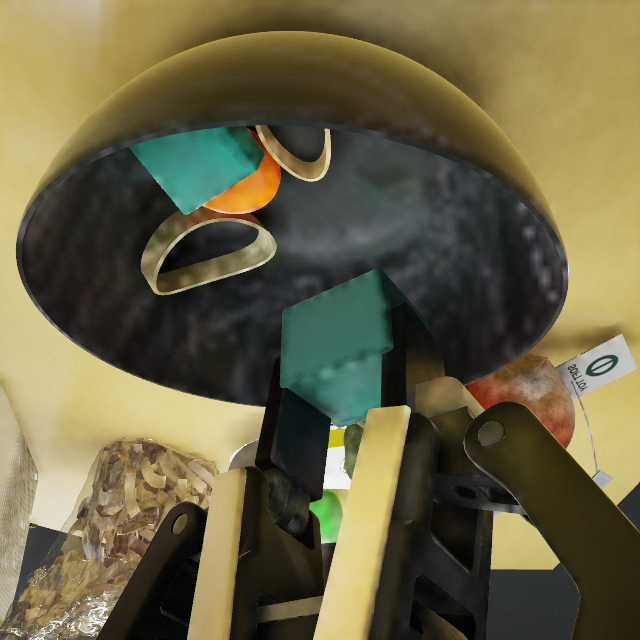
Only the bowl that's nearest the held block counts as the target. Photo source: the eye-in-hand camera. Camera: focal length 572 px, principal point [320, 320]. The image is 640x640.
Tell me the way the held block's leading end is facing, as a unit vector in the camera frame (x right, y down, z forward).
[0.03, -0.80, 0.60]
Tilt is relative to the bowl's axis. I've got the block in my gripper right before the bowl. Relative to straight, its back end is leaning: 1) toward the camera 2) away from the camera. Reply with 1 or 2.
1
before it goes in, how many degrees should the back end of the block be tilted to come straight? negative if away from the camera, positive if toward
-8°
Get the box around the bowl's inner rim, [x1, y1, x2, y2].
[23, 125, 560, 407]
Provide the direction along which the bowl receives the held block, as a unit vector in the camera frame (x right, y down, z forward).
[0.03, -0.87, 0.49]
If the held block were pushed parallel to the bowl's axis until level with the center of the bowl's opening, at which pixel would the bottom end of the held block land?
[355, 302]
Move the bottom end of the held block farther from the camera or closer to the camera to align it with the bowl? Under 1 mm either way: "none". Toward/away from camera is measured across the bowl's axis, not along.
Farther
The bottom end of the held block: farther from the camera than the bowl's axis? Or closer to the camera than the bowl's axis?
Closer
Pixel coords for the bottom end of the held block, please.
[355, 314]
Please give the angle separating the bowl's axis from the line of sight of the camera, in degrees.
61
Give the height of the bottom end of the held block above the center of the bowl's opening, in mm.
4.2
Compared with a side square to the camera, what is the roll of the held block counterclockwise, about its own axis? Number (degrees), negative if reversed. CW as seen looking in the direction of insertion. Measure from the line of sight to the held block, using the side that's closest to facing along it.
33
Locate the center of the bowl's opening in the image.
[293, 319]
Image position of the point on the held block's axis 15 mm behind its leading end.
[355, 354]
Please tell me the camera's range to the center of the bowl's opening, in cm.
19.1 cm
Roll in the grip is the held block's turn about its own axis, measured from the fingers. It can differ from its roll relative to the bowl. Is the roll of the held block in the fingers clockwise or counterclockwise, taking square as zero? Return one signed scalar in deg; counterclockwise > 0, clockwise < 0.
1
